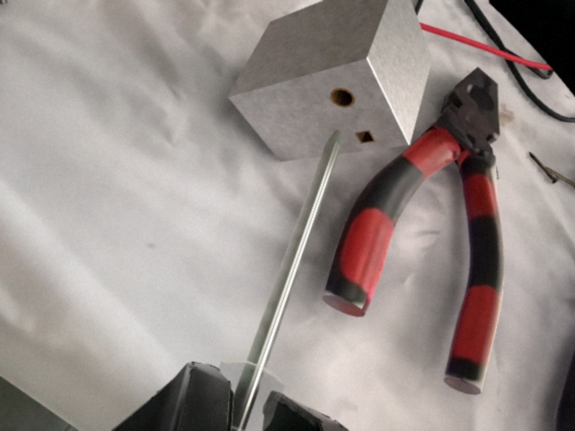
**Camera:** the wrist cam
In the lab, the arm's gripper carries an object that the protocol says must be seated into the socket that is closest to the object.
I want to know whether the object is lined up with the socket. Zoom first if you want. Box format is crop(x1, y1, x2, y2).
crop(240, 50, 400, 210)
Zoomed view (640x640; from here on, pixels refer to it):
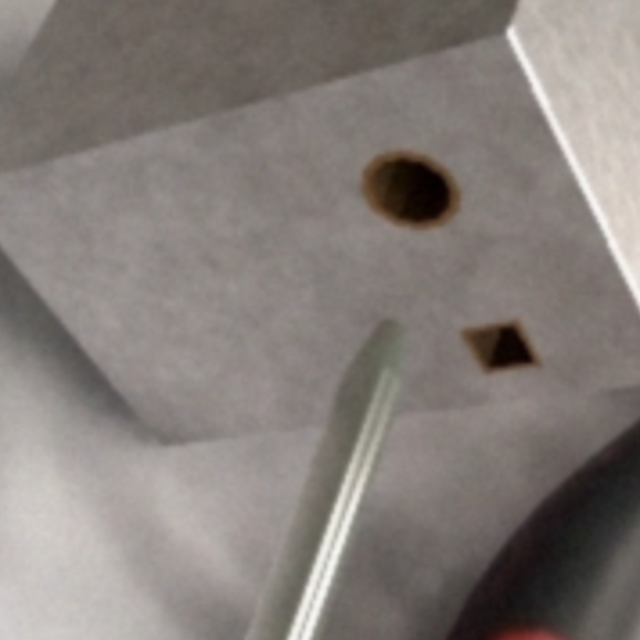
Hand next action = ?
Shift the object 2.6 mm left and 2.8 mm away from the camera. Then guide it straight in.
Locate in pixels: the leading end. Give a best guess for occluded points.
(391, 329)
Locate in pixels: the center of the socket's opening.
(410, 191)
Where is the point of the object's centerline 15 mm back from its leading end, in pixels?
(340, 475)
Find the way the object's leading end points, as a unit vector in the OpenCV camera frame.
[0.31, -0.83, 0.46]
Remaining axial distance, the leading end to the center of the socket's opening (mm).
17.3 mm
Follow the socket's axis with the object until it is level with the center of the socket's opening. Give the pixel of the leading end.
(448, 179)
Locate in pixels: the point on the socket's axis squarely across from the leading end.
(352, 339)
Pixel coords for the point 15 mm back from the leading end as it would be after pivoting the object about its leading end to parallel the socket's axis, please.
(337, 474)
